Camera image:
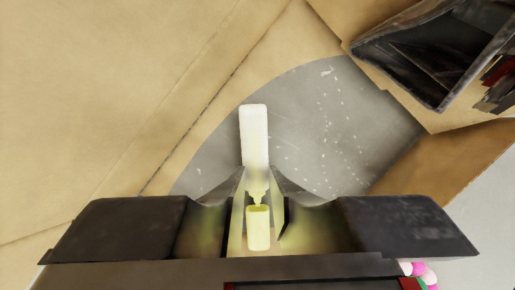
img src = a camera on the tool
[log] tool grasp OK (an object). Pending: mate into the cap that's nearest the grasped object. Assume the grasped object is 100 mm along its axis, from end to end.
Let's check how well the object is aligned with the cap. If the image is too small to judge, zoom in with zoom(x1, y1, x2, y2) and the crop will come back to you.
zoom(190, 150, 290, 250)
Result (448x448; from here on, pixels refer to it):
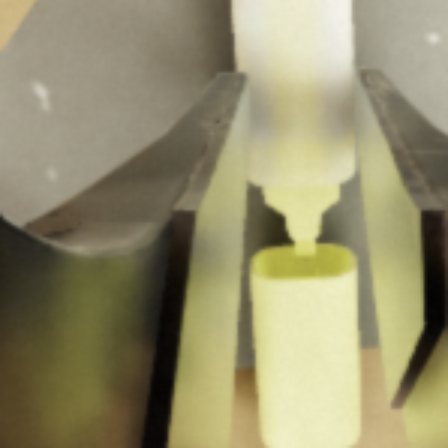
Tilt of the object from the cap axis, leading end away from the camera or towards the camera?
away
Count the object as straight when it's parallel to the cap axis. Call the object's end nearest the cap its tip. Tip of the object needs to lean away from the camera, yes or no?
No
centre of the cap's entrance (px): (303, 261)
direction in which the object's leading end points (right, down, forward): [0.04, 0.94, 0.33]
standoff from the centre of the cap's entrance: 2.0 mm
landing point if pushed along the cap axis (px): (305, 261)
